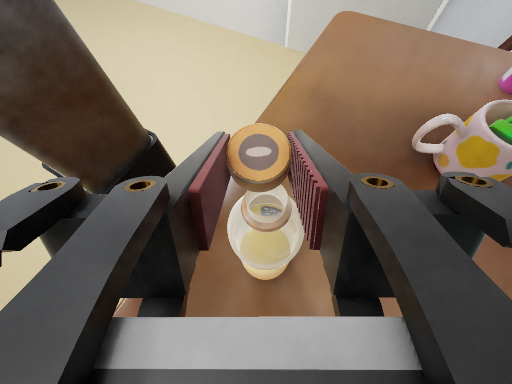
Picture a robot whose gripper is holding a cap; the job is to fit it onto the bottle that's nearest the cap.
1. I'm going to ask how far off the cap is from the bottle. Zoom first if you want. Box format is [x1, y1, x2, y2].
[200, 120, 360, 280]
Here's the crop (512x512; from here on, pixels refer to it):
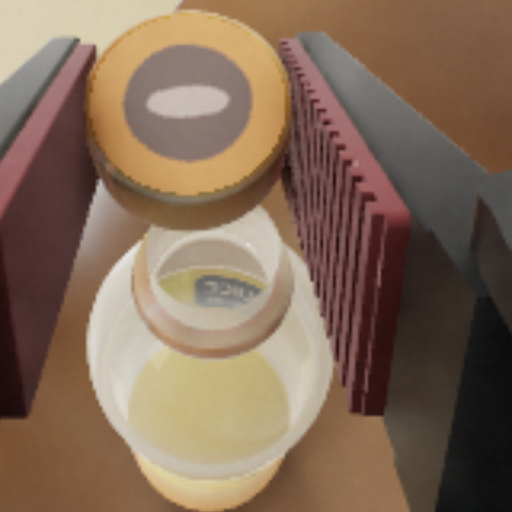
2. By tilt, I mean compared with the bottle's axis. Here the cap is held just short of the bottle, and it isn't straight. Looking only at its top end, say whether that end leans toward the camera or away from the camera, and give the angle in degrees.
Toward the camera, 9.5°
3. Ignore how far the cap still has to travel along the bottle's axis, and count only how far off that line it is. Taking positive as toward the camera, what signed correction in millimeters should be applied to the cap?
+8.1 mm
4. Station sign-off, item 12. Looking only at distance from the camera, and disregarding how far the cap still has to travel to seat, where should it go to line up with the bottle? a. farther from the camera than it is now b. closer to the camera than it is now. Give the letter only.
b
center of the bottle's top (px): (212, 269)
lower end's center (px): (189, 138)
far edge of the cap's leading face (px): (189, 51)
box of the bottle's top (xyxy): [133, 200, 292, 346]
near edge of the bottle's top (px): (213, 347)
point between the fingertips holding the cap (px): (188, 105)
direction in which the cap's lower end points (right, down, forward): [0.03, 0.28, 0.96]
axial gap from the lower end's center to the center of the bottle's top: 37.2 mm
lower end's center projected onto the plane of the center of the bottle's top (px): (192, 234)
